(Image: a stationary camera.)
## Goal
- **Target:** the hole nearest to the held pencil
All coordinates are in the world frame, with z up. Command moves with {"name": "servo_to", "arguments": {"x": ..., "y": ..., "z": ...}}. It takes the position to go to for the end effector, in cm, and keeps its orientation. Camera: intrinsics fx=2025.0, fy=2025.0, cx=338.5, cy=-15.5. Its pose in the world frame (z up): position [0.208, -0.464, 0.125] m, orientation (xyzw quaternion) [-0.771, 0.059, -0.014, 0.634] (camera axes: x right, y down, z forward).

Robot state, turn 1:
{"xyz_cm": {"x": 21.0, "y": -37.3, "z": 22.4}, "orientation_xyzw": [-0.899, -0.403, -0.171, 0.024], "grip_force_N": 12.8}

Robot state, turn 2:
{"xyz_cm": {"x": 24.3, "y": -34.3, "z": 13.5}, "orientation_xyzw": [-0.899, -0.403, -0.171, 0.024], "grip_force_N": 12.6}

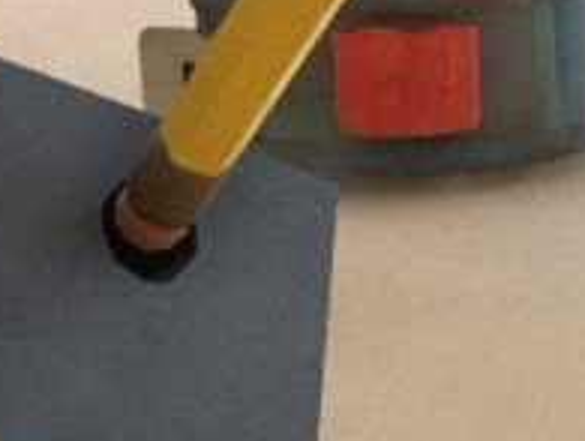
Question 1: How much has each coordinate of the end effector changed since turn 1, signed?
{"x": 3.3, "y": 3.0, "z": -8.9}
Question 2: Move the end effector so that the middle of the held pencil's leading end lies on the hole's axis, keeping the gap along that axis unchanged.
{"name": "servo_to", "arguments": {"x": 24.4, "y": -34.3, "z": 13.4}}
